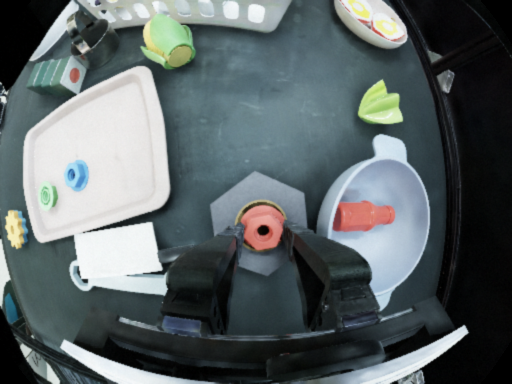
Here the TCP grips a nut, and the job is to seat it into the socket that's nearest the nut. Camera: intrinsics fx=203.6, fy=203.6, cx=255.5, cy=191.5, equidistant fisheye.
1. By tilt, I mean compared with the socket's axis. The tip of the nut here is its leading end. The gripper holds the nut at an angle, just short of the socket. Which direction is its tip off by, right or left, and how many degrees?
Right, 6.5 degrees

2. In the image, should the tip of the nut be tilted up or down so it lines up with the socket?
down
